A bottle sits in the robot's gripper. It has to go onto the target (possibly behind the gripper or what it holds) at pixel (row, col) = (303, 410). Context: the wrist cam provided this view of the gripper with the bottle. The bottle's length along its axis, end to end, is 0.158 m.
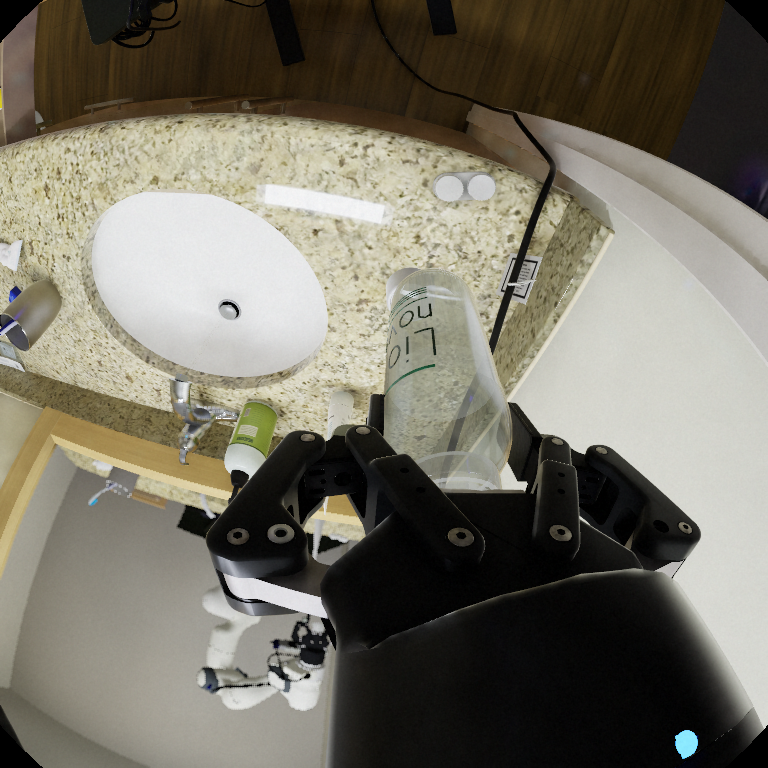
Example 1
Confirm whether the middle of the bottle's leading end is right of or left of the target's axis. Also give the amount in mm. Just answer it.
14.9 mm right
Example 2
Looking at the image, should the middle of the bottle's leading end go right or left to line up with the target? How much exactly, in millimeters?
14.9 mm left
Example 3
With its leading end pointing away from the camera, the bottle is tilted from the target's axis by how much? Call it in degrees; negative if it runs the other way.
2
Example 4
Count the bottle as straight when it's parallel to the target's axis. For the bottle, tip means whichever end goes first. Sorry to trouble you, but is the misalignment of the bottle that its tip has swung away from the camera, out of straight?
Yes
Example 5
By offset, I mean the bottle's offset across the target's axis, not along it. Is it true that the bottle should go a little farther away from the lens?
Yes
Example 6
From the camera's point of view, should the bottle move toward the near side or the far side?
Toward the far side.
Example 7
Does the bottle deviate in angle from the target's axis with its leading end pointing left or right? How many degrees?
1° left
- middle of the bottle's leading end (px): [432, 303]
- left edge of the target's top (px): [387, 304]
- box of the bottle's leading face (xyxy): [392, 267, 472, 334]
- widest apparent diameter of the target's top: 47 px
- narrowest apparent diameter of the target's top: 39 px
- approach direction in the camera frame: [0.05, -0.73, 0.69]
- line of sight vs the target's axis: 33°
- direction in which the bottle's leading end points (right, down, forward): [0.04, -0.71, 0.71]
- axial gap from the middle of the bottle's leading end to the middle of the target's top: 5.8 mm
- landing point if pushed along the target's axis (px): [432, 298]
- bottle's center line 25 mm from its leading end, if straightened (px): [434, 325]
